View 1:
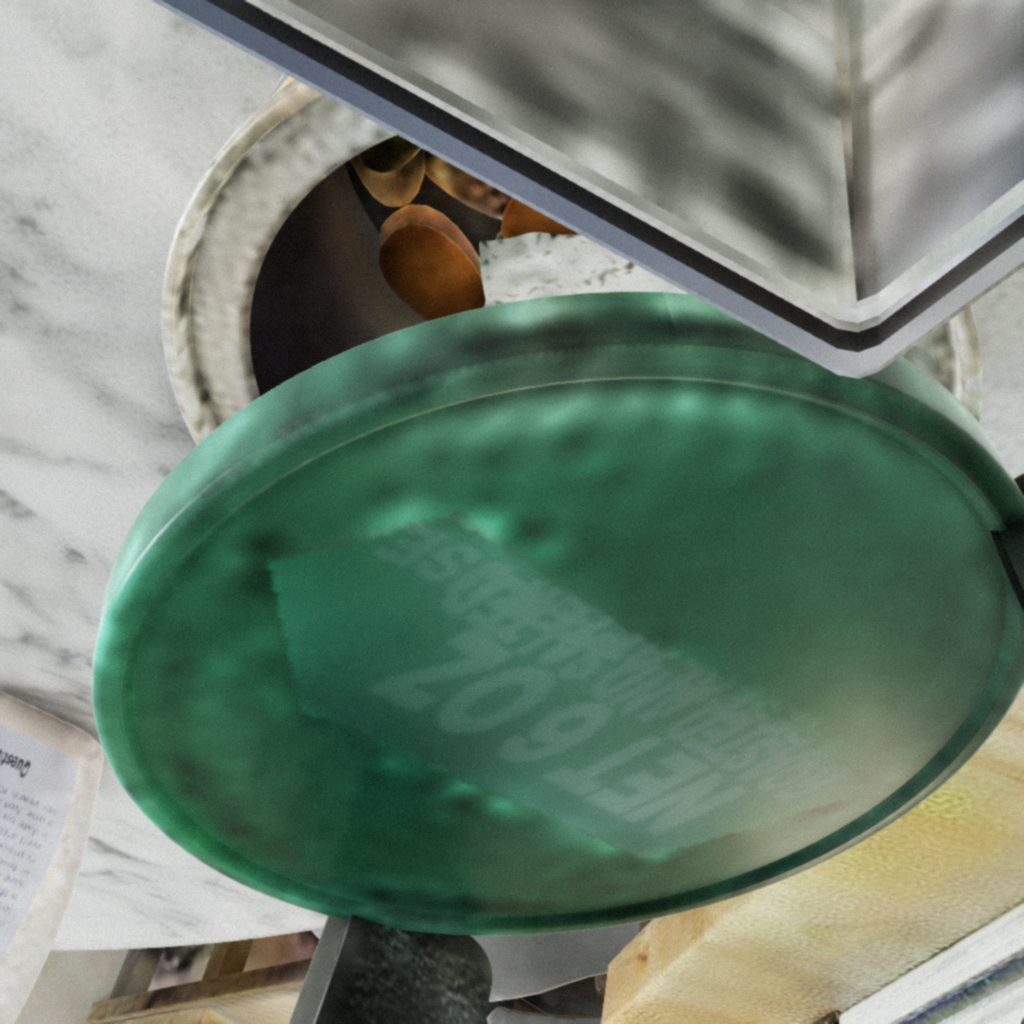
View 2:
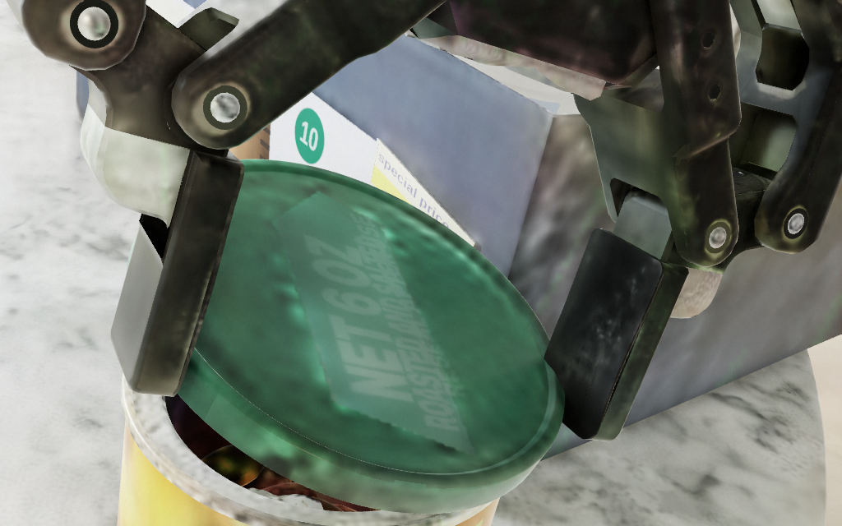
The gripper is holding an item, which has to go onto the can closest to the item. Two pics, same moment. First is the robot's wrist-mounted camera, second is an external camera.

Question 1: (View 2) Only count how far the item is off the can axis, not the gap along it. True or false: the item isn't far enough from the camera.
True

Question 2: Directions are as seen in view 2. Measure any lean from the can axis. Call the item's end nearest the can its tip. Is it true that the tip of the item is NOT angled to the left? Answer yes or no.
no

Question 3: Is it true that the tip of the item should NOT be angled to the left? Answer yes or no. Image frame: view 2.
yes

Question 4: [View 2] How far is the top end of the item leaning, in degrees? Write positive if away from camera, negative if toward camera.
-4°

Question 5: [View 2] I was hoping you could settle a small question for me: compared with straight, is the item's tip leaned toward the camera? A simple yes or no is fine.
No

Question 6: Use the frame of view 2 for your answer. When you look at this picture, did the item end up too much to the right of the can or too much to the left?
right

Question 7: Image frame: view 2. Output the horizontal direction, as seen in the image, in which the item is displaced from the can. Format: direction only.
right
